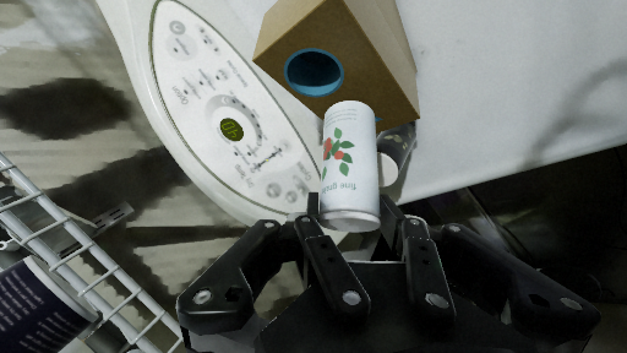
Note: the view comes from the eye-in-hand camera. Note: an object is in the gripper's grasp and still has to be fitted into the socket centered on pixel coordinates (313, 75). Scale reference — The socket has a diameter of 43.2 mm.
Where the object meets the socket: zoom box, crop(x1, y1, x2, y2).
crop(180, 50, 460, 330)
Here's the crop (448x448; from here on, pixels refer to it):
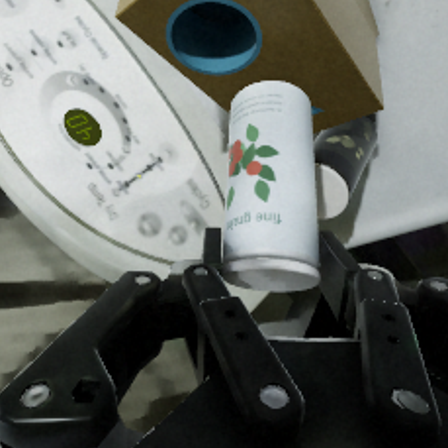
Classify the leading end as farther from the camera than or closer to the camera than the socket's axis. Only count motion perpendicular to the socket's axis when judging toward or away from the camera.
Farther
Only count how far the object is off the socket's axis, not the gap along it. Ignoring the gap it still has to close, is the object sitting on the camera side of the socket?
No
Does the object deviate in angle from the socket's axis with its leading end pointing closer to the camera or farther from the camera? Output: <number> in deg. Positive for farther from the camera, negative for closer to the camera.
0
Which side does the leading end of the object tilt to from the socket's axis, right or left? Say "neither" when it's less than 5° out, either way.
neither
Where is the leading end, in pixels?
(270, 106)
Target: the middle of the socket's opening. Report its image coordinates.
(213, 40)
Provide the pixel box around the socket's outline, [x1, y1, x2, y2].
[171, 2, 256, 71]
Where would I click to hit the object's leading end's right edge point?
(309, 108)
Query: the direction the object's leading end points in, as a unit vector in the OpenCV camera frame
[0.08, -0.91, 0.41]
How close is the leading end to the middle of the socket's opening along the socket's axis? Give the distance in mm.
23.3 mm
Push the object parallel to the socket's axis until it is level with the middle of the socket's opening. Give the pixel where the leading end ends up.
(271, 72)
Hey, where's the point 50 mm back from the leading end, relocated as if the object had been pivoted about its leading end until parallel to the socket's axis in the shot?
(267, 193)
